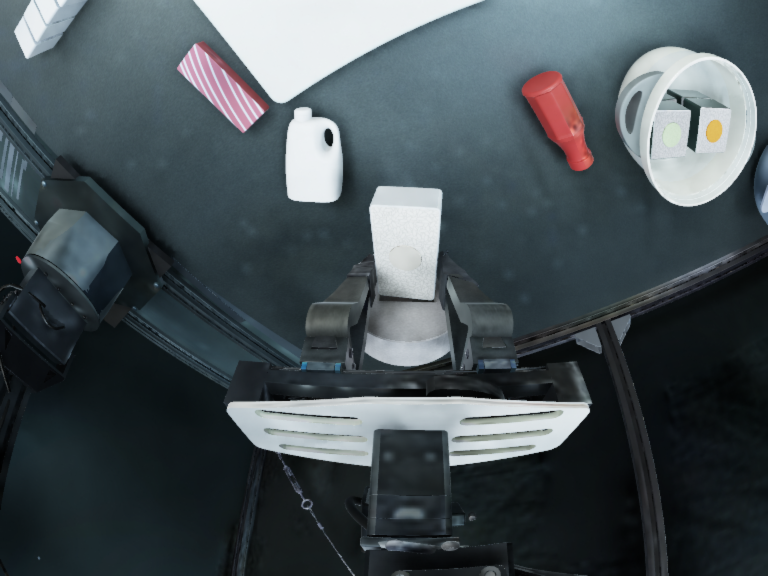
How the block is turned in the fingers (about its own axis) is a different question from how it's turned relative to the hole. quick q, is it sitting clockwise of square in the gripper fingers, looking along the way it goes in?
yes
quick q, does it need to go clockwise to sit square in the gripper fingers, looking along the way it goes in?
no
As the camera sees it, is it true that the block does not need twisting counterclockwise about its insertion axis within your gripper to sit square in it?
No
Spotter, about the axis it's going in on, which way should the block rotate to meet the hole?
Counterclockwise
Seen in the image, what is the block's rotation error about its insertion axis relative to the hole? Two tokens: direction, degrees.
clockwise 6.6
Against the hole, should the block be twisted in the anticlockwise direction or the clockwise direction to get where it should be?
anticlockwise
